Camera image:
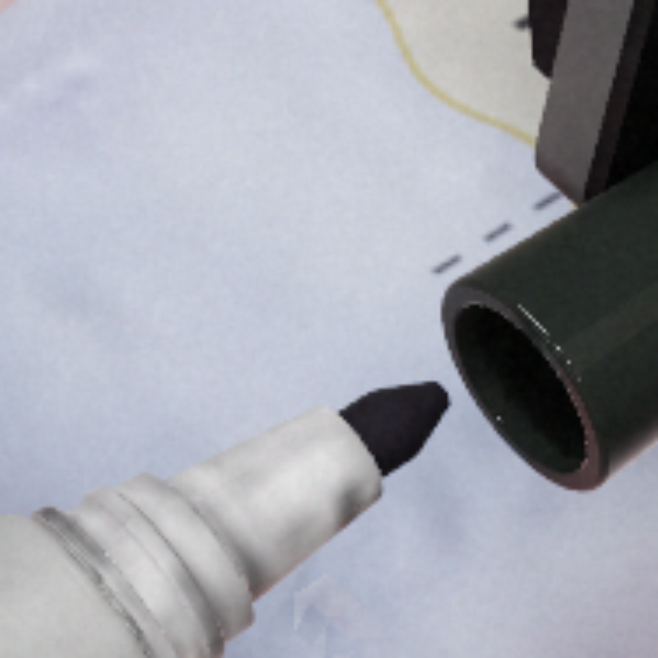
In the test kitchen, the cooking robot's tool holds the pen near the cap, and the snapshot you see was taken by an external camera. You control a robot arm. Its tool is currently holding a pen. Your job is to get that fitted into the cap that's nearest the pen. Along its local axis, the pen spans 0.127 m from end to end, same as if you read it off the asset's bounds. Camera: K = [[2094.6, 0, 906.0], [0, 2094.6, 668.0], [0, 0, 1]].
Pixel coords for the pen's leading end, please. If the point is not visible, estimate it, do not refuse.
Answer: [443, 392]

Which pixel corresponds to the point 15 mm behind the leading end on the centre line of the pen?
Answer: [252, 514]

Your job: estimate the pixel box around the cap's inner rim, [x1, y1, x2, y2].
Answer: [456, 306, 585, 471]

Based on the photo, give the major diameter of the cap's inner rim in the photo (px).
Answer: 196 px

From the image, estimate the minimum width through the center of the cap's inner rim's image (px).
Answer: 74 px

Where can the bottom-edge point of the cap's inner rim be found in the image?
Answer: [576, 470]

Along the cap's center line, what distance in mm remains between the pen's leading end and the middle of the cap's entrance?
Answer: 3.9 mm

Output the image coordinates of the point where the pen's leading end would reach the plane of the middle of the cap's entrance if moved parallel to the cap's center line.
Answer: [489, 360]

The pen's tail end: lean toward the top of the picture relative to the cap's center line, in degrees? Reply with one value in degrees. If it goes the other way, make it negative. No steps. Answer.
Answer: +1

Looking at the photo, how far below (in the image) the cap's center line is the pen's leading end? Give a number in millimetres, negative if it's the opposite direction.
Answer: -2.7

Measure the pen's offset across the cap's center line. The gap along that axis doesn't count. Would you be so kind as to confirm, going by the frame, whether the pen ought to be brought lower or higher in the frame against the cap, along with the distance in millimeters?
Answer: Lower, 2.7 mm

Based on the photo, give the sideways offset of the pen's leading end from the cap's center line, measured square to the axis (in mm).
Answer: 3.1 mm
